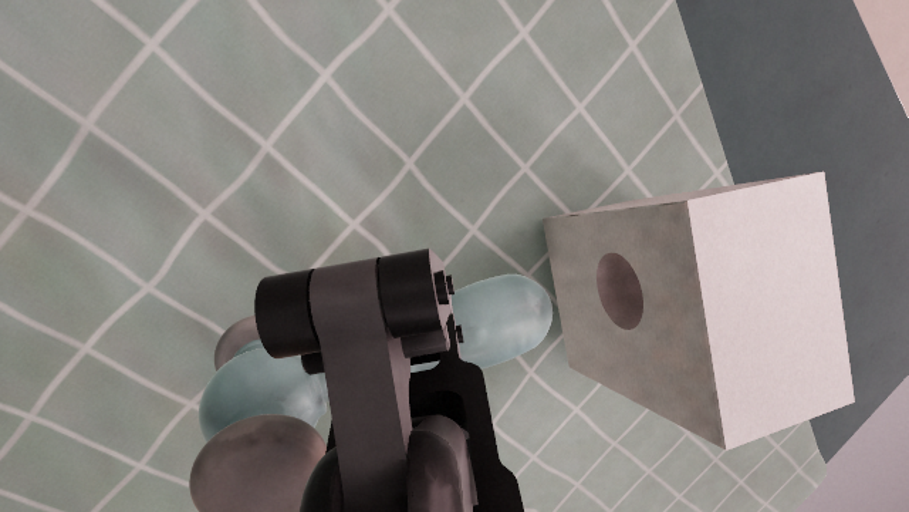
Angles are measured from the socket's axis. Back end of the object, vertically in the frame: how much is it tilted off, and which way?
5°, down
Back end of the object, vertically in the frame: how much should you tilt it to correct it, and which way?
5°, up
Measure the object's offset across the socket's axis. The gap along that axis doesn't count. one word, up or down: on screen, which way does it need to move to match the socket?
down
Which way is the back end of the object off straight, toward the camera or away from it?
Toward the camera, by 3°.
